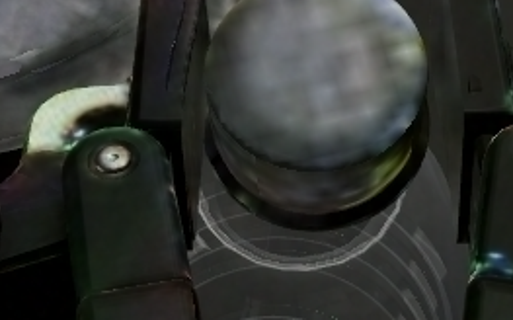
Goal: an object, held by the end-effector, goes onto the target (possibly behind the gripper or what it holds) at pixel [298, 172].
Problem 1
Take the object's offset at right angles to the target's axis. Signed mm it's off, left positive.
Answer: -1.9 mm
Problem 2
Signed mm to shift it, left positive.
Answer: 1.9 mm
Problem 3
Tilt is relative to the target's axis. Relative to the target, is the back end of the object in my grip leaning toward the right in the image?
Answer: No
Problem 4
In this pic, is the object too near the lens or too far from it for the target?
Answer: Too near
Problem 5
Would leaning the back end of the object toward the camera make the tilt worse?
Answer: Yes
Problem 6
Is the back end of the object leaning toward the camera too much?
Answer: Yes
